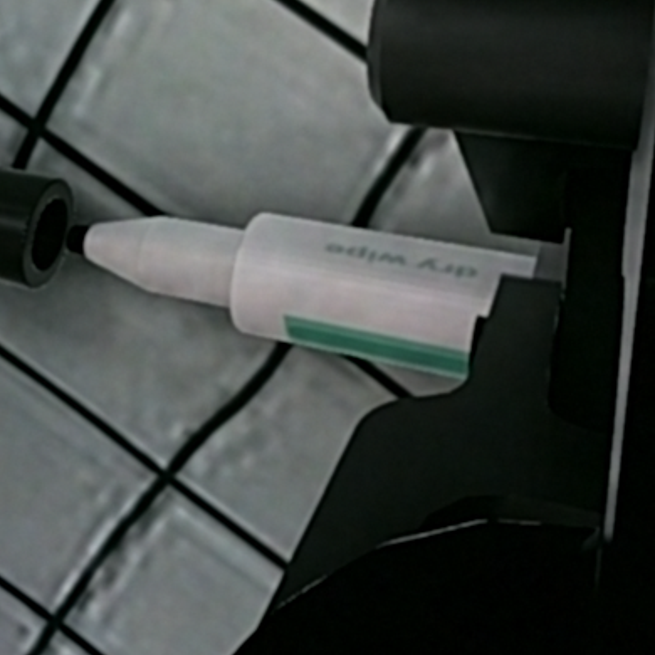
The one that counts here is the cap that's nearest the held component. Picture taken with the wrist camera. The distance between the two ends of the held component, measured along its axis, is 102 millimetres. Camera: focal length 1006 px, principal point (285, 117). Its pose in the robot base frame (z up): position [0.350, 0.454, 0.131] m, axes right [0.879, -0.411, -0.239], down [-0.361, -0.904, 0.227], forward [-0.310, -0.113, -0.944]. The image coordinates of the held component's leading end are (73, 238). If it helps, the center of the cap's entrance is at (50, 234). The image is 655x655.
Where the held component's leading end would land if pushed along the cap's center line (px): (50, 232)
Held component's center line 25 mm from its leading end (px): (238, 269)
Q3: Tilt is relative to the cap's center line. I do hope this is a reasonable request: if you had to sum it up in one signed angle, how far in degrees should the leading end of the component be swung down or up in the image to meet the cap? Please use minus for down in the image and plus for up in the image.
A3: +2°
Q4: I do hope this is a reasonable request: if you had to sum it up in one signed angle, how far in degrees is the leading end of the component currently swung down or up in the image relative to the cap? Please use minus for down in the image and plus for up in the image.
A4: -2°
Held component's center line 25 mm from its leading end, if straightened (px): (245, 278)
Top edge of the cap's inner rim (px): (59, 198)
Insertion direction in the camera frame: [-0.96, -0.19, 0.20]
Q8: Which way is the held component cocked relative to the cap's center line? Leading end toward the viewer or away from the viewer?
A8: Away
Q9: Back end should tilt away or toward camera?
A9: away
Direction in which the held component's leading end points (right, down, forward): [-0.93, -0.12, 0.36]
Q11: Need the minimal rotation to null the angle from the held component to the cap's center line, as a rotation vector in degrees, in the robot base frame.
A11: [4, 7, -6]
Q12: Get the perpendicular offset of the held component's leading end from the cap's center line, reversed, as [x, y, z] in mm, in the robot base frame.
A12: [-0.2, -0.2, 0.0]
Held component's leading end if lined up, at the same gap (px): (73, 239)
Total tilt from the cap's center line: 10°
